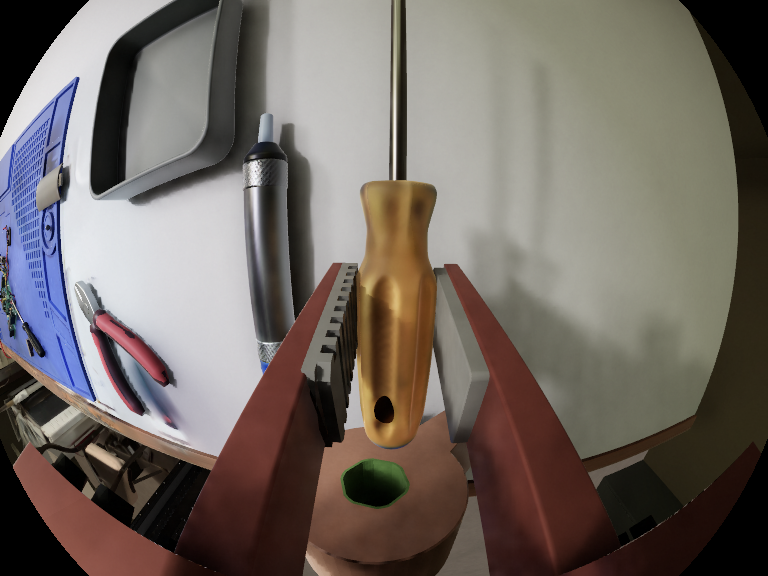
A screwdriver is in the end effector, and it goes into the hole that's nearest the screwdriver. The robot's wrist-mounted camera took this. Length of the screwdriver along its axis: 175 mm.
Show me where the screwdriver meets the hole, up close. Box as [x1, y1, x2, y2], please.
[210, 206, 580, 576]
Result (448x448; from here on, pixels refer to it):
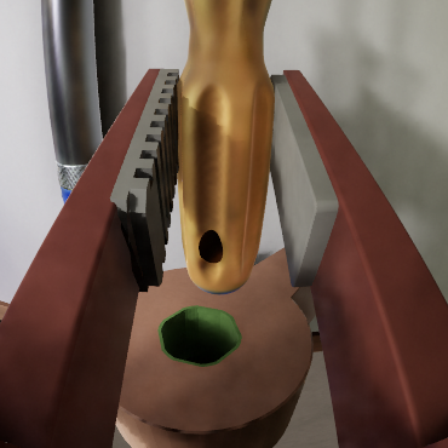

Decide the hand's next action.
Swing the screwdriver's rear end 2.8° away from the camera, pivoting on its leading end. Shift the screwdriver 6 mm left and 7 mm towards the camera. Then slide it straight in.
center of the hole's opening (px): [199, 334]
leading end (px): [219, 280]
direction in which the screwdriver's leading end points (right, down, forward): [-0.01, 0.97, 0.26]

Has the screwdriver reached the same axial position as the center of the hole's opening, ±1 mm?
no
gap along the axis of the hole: 15 mm
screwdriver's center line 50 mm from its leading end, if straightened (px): [220, 101]
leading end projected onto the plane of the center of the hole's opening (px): [218, 316]
